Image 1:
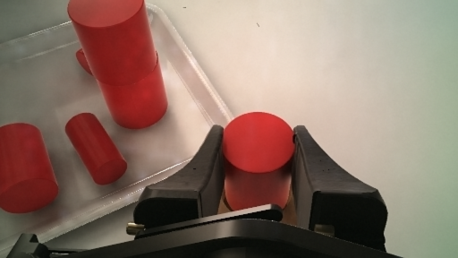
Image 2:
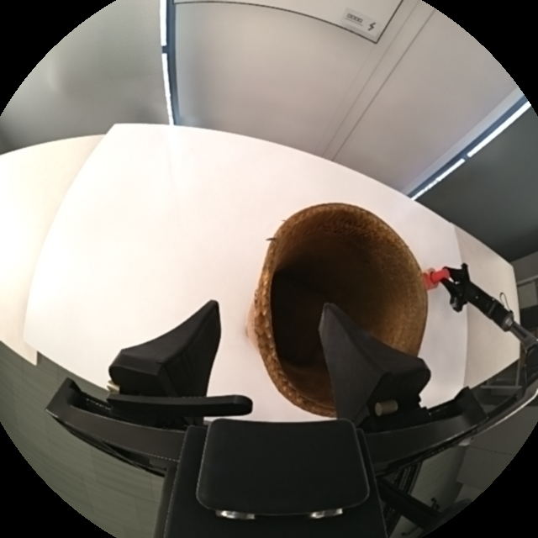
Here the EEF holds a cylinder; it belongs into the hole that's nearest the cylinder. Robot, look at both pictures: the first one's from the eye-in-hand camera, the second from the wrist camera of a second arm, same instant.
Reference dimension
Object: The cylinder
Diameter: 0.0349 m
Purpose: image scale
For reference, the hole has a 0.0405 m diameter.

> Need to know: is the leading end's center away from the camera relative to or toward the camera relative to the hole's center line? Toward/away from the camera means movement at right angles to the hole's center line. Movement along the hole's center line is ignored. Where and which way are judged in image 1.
Toward

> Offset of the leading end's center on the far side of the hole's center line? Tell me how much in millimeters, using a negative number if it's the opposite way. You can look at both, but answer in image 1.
-3.6
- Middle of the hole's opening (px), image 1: x=255, y=187
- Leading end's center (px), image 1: x=256, y=191
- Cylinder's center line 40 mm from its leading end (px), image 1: x=257, y=151
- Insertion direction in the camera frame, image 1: [0.02, 0.59, 0.80]
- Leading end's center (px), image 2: x=434, y=278
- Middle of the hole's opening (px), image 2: x=433, y=277
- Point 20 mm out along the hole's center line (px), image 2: x=438, y=276
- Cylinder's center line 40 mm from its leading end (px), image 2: x=444, y=274
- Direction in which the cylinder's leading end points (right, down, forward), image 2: [-0.19, 0.27, 0.94]
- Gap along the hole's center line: 2.0 mm
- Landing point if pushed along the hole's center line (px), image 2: x=434, y=278
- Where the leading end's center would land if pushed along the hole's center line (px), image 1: x=256, y=193
